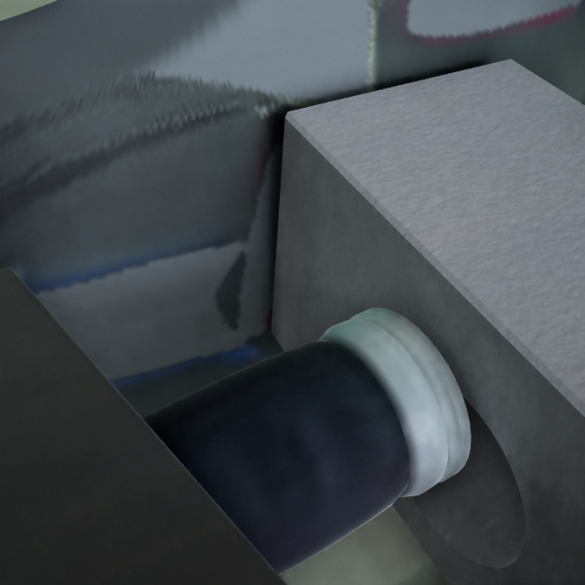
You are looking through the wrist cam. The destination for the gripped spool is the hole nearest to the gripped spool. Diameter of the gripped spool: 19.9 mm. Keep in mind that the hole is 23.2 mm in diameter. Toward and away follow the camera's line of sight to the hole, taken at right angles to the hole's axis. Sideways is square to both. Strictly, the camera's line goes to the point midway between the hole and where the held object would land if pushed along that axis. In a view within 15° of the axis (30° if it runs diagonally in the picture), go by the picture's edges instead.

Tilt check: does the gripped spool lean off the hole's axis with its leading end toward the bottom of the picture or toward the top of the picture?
Up
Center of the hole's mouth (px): (445, 467)
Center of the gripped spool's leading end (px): (408, 390)
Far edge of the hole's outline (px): (403, 482)
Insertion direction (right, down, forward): [0.87, -0.31, 0.39]
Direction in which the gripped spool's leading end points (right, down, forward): [0.84, -0.34, 0.42]
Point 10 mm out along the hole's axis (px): (372, 505)
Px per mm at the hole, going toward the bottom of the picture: 9.4
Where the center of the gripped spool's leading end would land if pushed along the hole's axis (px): (418, 385)
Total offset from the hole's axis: 9.7 mm
